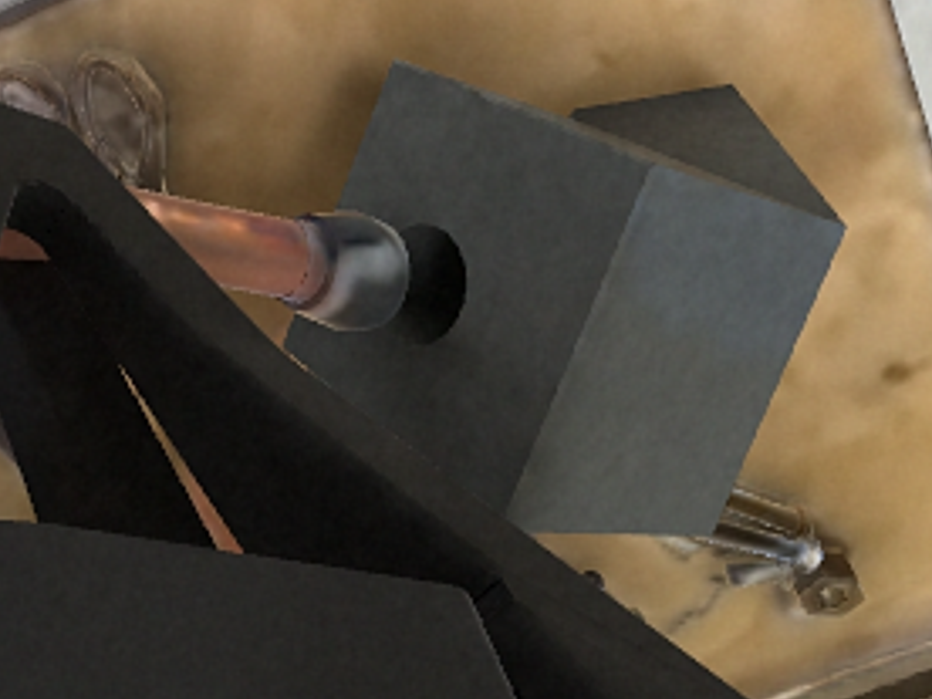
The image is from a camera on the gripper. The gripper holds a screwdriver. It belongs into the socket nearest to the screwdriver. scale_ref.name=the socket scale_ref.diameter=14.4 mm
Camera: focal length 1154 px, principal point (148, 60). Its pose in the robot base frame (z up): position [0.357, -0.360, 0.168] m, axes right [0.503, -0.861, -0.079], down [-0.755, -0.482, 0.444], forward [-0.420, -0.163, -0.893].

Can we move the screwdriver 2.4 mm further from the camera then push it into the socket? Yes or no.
No. That move goes the wrong way. Shift the screwdriver 2.4 mm nearer to the camera. Then guide it straight in.

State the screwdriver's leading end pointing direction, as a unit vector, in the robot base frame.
[0.01, -0.90, -0.43]

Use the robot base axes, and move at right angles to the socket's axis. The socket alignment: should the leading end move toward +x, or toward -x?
+x

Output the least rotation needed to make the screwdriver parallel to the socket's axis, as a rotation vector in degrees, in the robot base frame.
[1, 0, -1]

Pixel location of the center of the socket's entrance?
(418, 284)

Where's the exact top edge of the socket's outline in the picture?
(427, 223)

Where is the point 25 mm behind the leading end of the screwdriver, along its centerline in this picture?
(216, 245)

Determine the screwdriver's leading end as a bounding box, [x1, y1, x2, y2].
[345, 228, 417, 327]

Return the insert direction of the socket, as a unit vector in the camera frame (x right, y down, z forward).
[0.81, 0.24, 0.54]

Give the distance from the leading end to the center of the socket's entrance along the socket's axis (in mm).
4.1 mm

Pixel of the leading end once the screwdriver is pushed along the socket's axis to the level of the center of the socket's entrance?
(403, 281)

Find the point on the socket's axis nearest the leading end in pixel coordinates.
(395, 279)

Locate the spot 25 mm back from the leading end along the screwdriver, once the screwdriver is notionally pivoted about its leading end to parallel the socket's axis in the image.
(219, 245)
